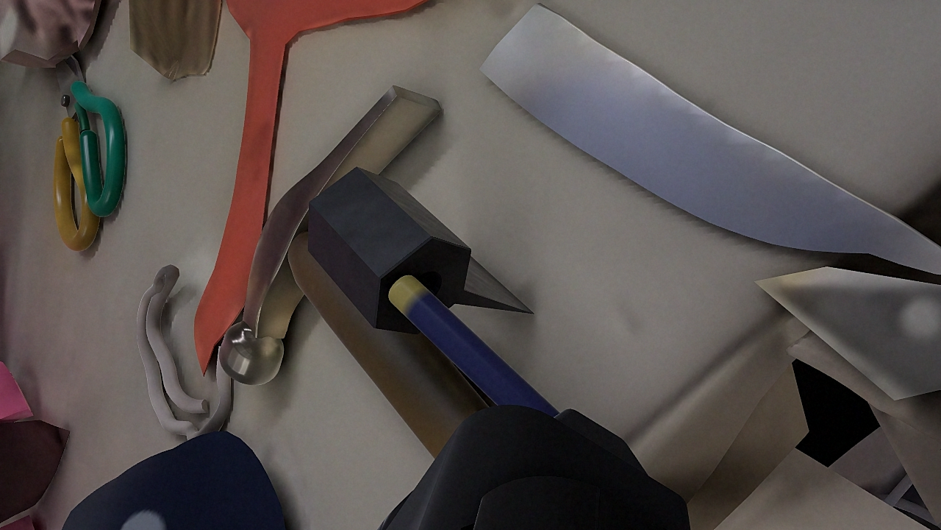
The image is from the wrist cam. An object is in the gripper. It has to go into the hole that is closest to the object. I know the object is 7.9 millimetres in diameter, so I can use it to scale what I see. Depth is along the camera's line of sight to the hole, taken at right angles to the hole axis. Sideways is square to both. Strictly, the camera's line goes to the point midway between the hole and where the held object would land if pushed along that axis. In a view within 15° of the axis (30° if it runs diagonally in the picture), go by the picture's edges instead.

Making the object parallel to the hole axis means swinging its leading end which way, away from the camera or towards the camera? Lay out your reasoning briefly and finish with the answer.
Leading end at [399, 286]
30 mm back along its center line: [490, 373]
If it were straight, that would be at [476, 368]
The difference has a component of 16.9 px away from the camera
At about 2.31 px/mm, that's 16.9 / 2.31 = 7.3 mm
Its rear end leans asin(7.3 / 30) = 14° that way, so its leading end points towards the camera
=> away
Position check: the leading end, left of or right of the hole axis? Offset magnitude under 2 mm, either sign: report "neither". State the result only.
left
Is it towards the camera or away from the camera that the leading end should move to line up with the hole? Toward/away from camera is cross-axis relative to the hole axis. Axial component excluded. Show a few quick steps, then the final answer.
Leading end at [399, 286], hole at [424, 289]
Gap along the axis ≈ 1.7 mm
Pushed straight in, it lands at [395, 282]
Its miss has a component of 25.1 px towards the camera
Scale that way ≈ 2.59 px/mm
Offset = 25.1 / 2.59 = 9.7 mm
=> away
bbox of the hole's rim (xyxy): [406, 271, 441, 306]
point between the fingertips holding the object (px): [579, 444]
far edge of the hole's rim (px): [433, 298]
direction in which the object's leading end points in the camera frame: [-0.70, -0.62, 0.37]
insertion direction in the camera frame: [-0.60, -0.55, 0.59]
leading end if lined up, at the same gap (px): [428, 292]
